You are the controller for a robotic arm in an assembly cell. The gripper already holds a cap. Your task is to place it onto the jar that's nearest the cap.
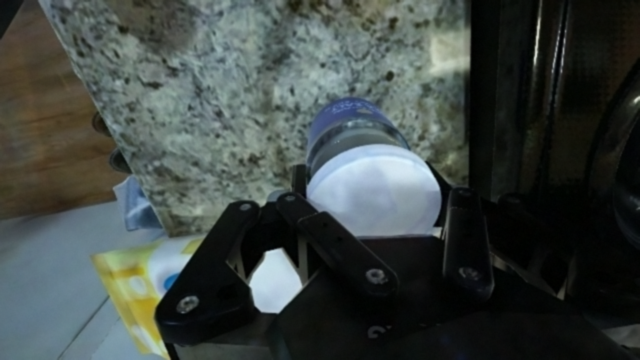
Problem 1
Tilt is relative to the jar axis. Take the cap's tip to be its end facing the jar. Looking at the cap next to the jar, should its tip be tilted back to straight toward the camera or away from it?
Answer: Its tip should be tilted back away from the camera.

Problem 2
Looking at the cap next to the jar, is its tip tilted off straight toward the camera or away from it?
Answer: Its tip is tilted off toward the camera.

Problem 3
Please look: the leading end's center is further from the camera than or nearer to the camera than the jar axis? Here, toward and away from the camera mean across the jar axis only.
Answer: Further
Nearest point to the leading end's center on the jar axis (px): (366, 197)
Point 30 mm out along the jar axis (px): (372, 213)
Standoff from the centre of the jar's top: 15 mm
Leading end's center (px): (368, 201)
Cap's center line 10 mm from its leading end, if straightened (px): (372, 212)
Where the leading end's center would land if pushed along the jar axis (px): (364, 188)
